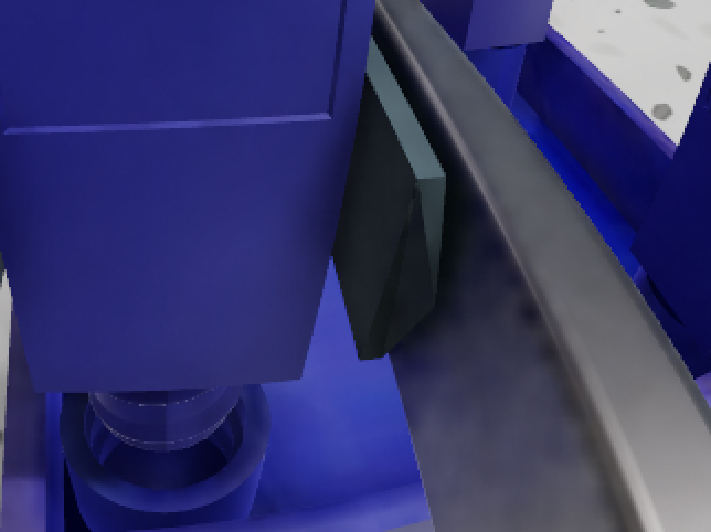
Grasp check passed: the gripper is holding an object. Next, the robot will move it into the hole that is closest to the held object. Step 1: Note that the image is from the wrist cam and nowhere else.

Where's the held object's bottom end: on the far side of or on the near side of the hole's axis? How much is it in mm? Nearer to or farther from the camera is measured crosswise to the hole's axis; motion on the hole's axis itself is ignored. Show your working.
Bottom at x=162, y=395, hole at x=165, y=418
Gap along the axis ≈ 4.5 mm
Pushed straight in, it lands at x=162, y=409
Its miss has a component of 9.4 px to the far side
Scale that way ≈ 5.32 px/mm
Offset = 9.4 / 5.32 = 1.8 mm
=> far side, 1.8 mm
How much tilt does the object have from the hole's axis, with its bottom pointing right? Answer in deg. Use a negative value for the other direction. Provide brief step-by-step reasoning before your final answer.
Bottom at x=162, y=395
50 mm back along its center line: x=160, y=137
If it were straight, that would be at x=156, y=136
The difference has a component of 4.5 px right
At about 9.67 px/mm, that's 4.5 / 9.67 = 0.5 mm
Its tail end leans asin(0.5 / 50) = 1° that way, so its bottom points left
=> -1
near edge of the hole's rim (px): x=165, y=490
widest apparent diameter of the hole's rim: 163 px
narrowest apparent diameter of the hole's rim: 134 px
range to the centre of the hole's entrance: 11.3 cm
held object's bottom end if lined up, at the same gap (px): x=164, y=404
